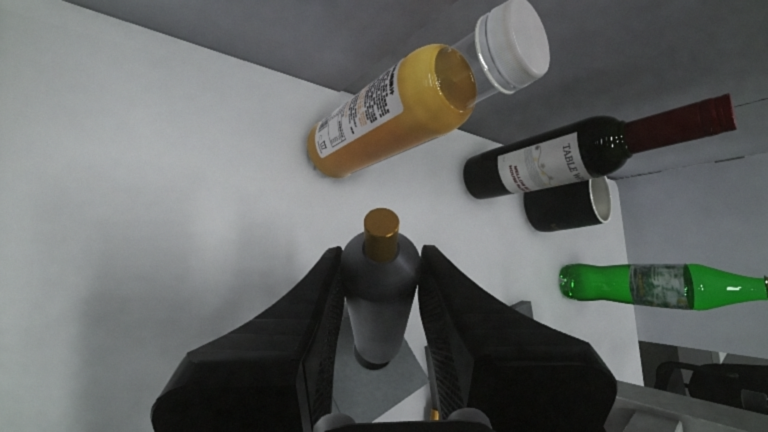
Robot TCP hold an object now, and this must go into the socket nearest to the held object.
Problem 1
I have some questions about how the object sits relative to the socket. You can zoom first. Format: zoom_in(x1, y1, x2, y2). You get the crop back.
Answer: zoom_in(300, 250, 440, 390)
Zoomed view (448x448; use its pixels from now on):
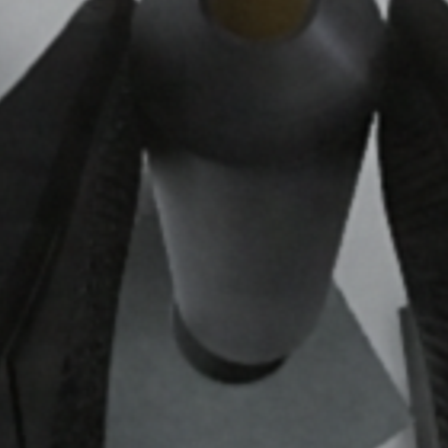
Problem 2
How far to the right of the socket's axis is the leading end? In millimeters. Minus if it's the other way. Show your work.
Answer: Leading end at (251, 283), socket at (237, 310)
Gap along the axis ≈ 35.3 mm
Pushed straight in, it lands at (245, 300)
Its miss has a component of 7.4 px to the right
Scale that way ≈ 4.63 px/mm
Offset = 7.4 / 4.63 = 1.6 mm
Answer: 1.6
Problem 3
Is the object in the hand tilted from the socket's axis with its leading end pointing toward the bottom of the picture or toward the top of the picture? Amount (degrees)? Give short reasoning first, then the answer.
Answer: Leading end at (251, 283)
50 mm back along its center line: (253, 193)
If it were straight, that would be at (265, 247)
The difference has a component of 54.3 px toward the top of the picture
At about 7.22 px/mm, that's 54.3 / 7.22 = 7.5 mm
Its rear end leans asin(7.5 / 50) = 9° that way, so its leading end points toward the bottom of the picture
Answer: 9° down
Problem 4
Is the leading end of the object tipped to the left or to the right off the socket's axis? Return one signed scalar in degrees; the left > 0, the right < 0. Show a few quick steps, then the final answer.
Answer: Leading end at (251, 283)
50 mm back along its center line: (253, 193)
If it were straight, that would be at (265, 247)
The difference has a component of 12.0 px to the left
At about 6.94 px/mm, that's 12.0 / 6.94 = 1.7 mm
Its rear end leans asin(1.7 / 50) = 2° that way, so its leading end points to the right
Answer: -2
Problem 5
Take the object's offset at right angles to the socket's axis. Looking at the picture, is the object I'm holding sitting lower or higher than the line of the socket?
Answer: higher
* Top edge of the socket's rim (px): (238, 240)
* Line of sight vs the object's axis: 14°
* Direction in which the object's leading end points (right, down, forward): [-0.02, 0.58, 0.82]
